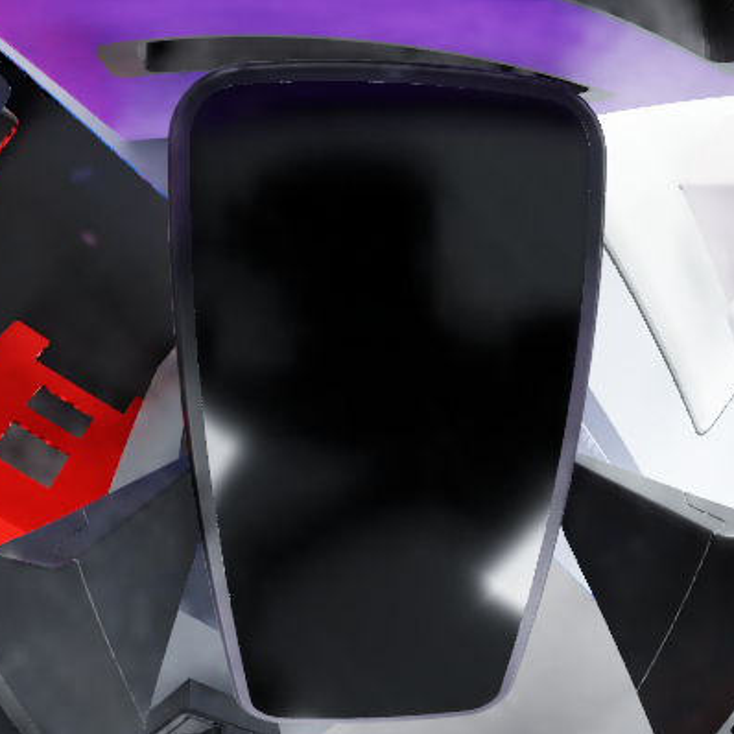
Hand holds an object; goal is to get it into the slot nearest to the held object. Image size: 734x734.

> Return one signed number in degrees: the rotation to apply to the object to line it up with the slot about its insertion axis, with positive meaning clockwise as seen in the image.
12
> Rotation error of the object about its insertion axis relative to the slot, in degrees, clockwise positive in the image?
-12
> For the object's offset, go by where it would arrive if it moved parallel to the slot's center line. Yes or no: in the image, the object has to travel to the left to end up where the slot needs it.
Yes
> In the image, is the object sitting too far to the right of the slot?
Yes
